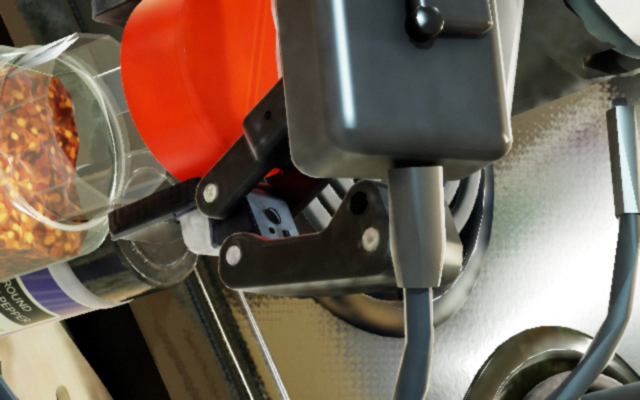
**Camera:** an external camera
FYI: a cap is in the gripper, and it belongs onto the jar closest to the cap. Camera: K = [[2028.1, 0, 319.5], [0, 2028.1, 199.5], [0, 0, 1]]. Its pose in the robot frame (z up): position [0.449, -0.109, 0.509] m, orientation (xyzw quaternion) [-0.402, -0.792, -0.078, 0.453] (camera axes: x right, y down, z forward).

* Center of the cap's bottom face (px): (193, 91)
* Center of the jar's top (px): (110, 118)
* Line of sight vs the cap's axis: 52°
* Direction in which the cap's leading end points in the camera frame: [-0.78, 0.24, 0.58]
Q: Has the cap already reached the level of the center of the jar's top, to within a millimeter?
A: No
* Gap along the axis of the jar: 28.3 mm
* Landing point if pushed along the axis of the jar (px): (117, 119)
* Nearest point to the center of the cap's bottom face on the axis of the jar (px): (185, 90)
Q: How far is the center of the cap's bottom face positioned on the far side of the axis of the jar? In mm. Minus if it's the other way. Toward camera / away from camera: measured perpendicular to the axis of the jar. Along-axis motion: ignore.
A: 2.8
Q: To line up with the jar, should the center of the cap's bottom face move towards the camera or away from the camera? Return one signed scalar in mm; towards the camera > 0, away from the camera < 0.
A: 2.8
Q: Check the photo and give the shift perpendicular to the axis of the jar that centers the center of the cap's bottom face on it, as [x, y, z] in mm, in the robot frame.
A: [1.9, -2.3, 0.0]
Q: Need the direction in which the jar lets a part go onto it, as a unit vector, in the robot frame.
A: [0.00, 0.00, -1.00]
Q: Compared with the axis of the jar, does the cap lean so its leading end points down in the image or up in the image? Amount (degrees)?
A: 0°
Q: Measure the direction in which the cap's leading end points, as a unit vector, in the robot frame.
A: [0.00, 0.01, -1.00]
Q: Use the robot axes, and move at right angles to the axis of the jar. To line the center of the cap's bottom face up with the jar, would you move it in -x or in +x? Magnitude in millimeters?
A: 1.9 mm +x
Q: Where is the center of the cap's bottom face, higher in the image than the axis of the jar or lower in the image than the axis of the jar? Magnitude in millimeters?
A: 1.0 mm lower
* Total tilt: 0°
